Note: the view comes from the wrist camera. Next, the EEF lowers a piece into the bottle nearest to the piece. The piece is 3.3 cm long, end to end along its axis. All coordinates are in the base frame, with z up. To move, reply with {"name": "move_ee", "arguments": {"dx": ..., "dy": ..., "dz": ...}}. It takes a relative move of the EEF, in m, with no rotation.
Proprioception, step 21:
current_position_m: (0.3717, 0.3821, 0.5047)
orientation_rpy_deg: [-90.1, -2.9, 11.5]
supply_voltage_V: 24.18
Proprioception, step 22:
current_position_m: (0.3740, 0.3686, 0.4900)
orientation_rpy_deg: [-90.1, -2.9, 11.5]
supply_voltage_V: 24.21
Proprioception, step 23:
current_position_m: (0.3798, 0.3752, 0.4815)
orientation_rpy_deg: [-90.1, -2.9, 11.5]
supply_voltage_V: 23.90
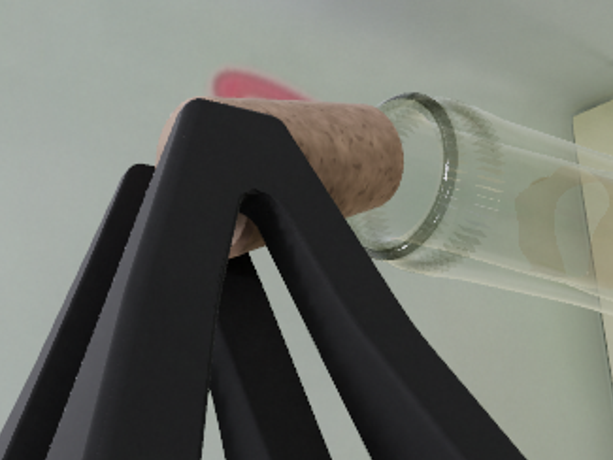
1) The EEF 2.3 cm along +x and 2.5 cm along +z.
{"name": "move_ee", "arguments": {"dx": 0.0230, "dy": 0.0000, "dz": 0.0250}}

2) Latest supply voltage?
23.90 V

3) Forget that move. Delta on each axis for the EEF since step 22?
(0.0058, 0.0066, -0.0085)
